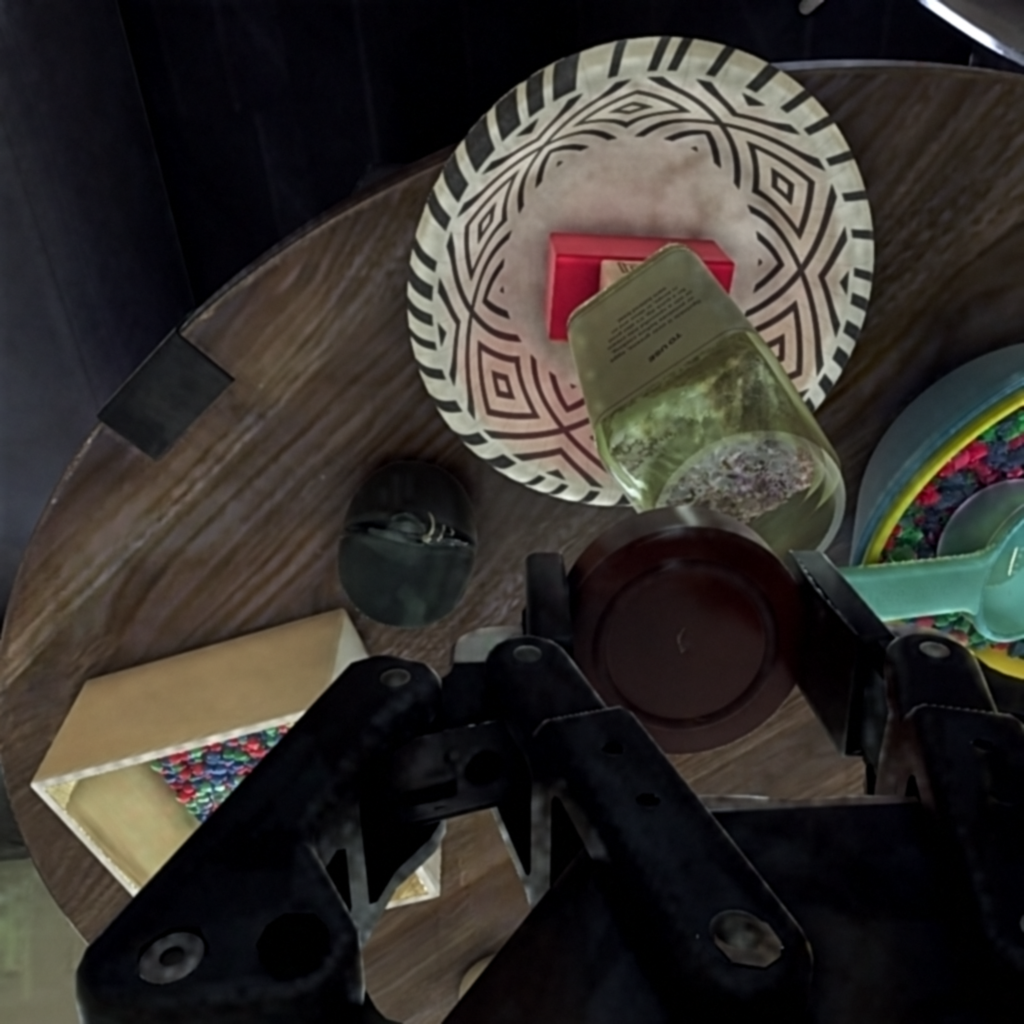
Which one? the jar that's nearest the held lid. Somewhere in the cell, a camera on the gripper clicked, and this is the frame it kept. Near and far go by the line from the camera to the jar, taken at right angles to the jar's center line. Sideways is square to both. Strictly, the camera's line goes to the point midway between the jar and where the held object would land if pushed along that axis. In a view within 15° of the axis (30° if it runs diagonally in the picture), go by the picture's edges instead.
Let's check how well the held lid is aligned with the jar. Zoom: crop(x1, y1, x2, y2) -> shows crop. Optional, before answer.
crop(400, 330, 950, 880)
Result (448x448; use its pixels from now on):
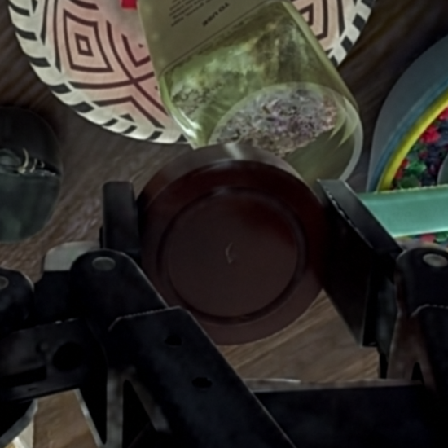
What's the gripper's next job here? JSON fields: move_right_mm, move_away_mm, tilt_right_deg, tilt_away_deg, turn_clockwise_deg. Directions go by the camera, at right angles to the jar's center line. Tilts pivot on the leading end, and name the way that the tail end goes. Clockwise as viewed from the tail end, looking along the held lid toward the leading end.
{"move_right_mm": 20.8, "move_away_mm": -4.3, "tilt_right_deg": -4, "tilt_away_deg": 13, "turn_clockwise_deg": 0}
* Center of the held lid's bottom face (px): (221, 234)
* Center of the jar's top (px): (284, 152)
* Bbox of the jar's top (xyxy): [205, 82, 362, 214]
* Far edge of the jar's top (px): (304, 208)
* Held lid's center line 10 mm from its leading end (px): (230, 254)
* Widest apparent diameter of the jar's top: 161 px
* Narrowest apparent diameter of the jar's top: 126 px
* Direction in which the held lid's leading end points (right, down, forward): [-0.01, -0.32, 0.95]
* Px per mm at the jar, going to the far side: 3.3
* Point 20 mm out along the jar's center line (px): (308, 200)
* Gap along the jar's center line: 0.0158 m
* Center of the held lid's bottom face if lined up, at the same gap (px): (302, 189)
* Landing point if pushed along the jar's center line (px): (209, 194)
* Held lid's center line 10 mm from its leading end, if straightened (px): (230, 262)
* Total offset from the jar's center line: 0.0213 m
